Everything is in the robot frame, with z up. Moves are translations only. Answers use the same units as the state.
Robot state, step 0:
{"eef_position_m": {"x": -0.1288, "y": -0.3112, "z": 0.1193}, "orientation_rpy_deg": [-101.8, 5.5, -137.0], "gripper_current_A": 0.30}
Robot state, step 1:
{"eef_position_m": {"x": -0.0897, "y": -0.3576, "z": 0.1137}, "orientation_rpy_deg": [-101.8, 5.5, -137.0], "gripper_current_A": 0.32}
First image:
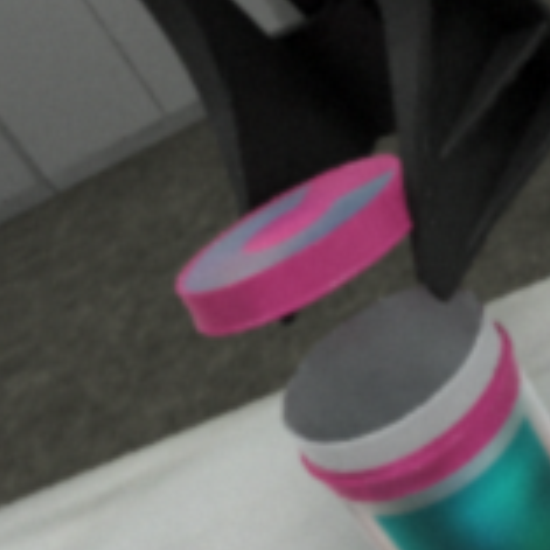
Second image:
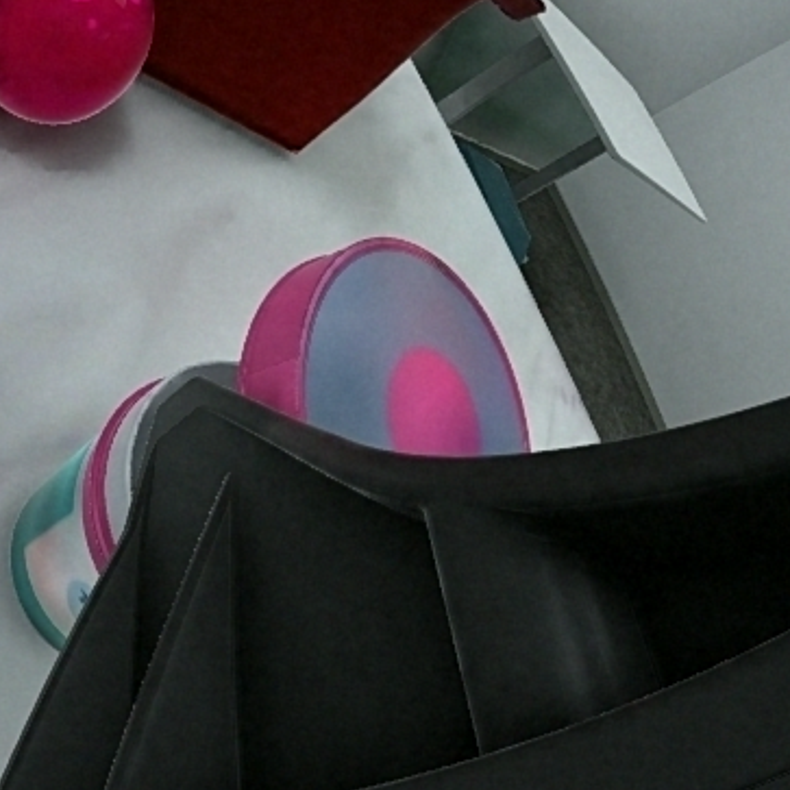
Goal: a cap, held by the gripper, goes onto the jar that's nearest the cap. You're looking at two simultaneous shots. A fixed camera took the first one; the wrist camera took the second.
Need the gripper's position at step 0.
{"x": -0.1288, "y": -0.3112, "z": 0.1193}

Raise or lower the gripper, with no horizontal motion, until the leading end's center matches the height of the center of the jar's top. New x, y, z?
{"x": -0.0897, "y": -0.3576, "z": 0.0742}

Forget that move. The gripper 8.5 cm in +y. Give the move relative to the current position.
{"x": 0.0000, "y": 0.0850, "z": 0.0000}
